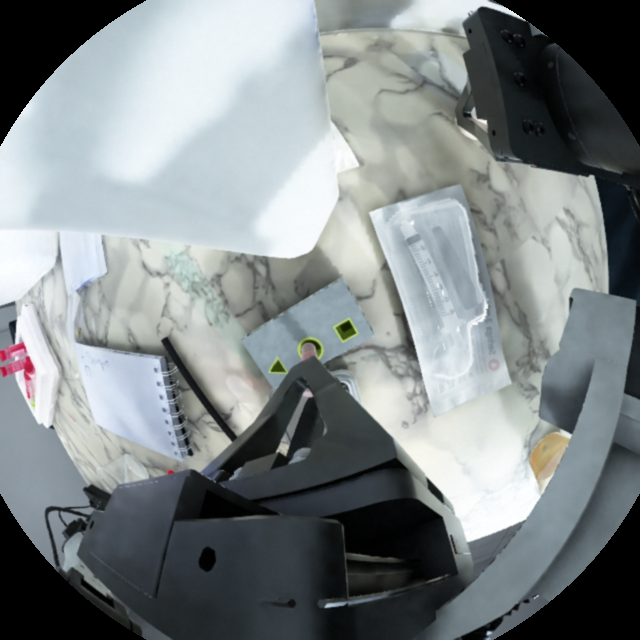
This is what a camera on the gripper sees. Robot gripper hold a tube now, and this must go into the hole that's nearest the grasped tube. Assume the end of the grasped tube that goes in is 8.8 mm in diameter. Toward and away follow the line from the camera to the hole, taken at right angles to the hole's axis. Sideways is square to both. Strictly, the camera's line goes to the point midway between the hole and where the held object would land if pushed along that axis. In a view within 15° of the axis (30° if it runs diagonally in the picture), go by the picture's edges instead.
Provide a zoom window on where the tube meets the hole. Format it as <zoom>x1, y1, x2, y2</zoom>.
<zoom>270, 300, 370, 400</zoom>
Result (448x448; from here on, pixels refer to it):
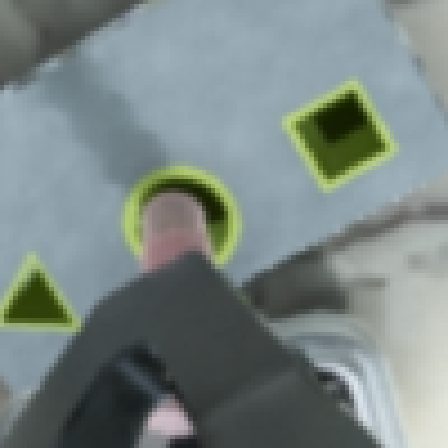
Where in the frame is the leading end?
(172, 217)
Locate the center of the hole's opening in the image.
(181, 223)
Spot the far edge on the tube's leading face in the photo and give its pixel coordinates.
(161, 241)
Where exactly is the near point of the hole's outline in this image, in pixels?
(200, 181)
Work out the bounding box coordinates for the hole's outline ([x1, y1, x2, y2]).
[133, 177, 229, 268]
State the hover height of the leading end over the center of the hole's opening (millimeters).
2.8 mm
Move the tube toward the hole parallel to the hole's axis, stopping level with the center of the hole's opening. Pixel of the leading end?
(175, 210)
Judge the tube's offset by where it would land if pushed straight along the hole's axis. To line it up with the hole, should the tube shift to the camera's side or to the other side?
the other side
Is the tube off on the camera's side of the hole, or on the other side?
the camera's side
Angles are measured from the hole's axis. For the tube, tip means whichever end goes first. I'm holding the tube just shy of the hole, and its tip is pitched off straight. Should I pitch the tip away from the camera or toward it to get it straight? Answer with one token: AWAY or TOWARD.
AWAY
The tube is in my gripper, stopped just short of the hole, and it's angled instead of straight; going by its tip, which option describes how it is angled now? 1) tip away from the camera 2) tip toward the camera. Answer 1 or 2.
2
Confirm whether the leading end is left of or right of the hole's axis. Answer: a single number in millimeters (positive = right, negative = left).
-1.3
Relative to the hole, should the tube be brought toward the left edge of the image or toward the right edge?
It should be brought toward the right edge.
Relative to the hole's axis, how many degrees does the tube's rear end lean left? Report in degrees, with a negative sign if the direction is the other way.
-15
